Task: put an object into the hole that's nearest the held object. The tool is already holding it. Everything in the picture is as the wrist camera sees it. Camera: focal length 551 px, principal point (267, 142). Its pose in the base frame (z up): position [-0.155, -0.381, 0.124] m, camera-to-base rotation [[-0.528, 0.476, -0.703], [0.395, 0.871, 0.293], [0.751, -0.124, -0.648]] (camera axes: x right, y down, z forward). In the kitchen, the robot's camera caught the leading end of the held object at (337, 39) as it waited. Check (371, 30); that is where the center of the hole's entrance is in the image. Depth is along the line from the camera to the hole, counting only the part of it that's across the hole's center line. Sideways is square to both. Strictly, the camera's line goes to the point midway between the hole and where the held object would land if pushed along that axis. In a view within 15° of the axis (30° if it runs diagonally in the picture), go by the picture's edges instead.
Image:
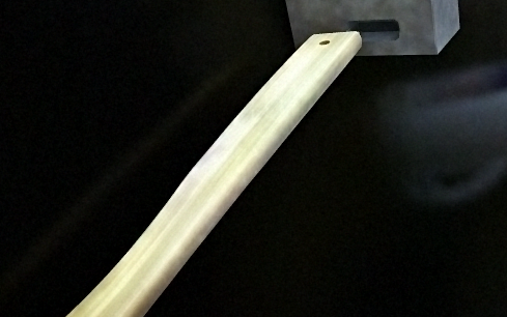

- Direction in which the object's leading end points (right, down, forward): [0.46, -0.57, 0.68]
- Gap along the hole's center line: 8.8 mm
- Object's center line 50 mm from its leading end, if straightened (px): (284, 81)
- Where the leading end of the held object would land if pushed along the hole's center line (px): (344, 33)
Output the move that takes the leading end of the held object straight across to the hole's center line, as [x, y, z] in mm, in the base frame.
[0.0, 2.4, 14.3]
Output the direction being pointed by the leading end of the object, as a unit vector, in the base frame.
[-0.99, -0.12, -0.03]
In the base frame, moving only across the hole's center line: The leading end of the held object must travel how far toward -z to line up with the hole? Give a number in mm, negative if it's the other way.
-14.3
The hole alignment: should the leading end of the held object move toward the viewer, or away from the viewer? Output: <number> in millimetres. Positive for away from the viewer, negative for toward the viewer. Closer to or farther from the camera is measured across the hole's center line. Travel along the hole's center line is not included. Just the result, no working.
-12.6
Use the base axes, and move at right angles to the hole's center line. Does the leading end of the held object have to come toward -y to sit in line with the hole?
No
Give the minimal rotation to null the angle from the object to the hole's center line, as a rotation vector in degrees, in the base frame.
[0, 2, -7]
